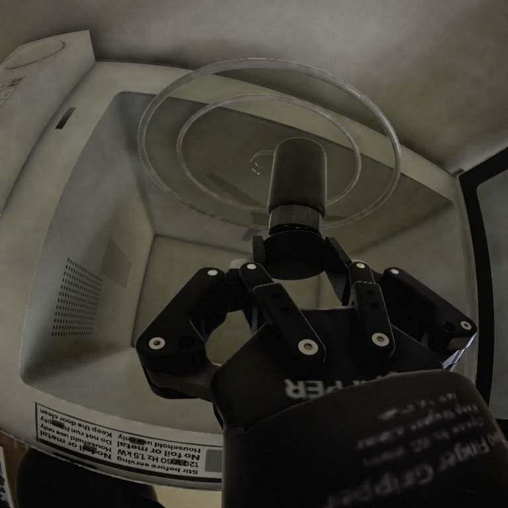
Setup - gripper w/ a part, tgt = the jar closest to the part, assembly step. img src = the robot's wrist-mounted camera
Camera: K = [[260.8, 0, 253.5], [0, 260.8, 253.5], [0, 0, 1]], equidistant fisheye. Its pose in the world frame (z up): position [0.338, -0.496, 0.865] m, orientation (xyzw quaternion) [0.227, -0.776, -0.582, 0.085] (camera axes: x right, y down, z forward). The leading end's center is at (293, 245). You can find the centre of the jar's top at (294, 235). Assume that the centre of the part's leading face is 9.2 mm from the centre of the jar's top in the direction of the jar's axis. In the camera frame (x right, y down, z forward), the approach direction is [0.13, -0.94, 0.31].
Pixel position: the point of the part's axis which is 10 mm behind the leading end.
(294, 259)

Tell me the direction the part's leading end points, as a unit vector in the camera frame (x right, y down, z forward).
[0.00, -0.90, 0.43]

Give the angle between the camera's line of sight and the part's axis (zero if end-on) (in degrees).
63.3

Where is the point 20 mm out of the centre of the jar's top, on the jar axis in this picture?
(292, 262)

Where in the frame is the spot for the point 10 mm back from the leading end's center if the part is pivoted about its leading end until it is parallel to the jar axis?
(291, 260)

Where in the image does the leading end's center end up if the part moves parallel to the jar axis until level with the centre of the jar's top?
(294, 232)

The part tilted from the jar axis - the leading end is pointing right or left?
Left

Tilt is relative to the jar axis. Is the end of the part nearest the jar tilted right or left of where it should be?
left

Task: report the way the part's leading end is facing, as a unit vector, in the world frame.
[0.06, 0.17, -0.98]

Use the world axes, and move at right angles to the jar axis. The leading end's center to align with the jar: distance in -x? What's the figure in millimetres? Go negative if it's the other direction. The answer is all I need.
3

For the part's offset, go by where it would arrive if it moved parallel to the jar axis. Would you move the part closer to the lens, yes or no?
No

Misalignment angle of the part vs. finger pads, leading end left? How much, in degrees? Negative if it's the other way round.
-0.1

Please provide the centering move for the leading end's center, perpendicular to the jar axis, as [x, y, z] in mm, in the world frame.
[-2.6, 2.9, 0.0]

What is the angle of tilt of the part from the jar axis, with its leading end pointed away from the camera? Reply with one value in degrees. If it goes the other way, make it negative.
6.3

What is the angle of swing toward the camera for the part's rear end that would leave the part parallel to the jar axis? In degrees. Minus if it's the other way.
-6.3
